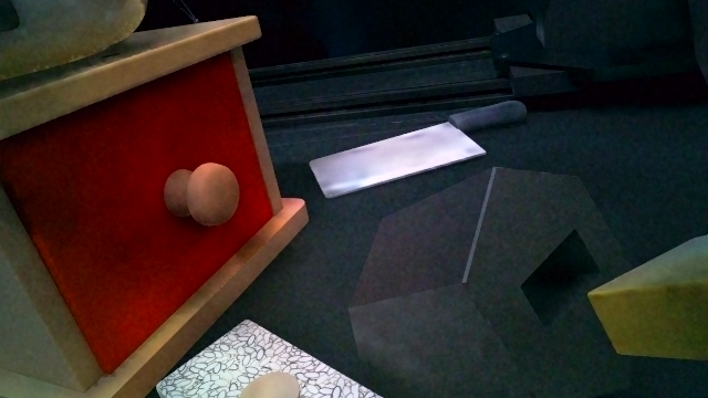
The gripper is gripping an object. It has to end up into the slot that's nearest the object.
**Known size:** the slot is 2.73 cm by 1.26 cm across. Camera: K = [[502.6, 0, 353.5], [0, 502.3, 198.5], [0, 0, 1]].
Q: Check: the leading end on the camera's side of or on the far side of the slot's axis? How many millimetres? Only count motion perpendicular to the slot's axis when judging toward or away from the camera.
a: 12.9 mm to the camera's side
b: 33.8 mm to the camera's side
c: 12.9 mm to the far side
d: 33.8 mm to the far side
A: a
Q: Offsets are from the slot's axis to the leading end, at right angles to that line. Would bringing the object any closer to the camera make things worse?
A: Yes
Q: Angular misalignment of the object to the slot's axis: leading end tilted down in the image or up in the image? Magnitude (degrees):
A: up, 0.8 deg
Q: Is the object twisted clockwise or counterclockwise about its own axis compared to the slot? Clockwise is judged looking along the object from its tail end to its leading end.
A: clockwise
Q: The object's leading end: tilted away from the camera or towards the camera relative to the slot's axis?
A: away
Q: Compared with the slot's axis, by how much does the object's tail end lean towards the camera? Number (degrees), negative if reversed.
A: 21.4
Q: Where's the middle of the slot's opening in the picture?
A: x=563, y=278
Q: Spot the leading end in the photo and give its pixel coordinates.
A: x=655, y=293
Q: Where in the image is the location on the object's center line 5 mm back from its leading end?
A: x=677, y=291
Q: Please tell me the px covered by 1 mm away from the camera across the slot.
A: 2.8
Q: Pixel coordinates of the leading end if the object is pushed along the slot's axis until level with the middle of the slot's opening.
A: x=532, y=310
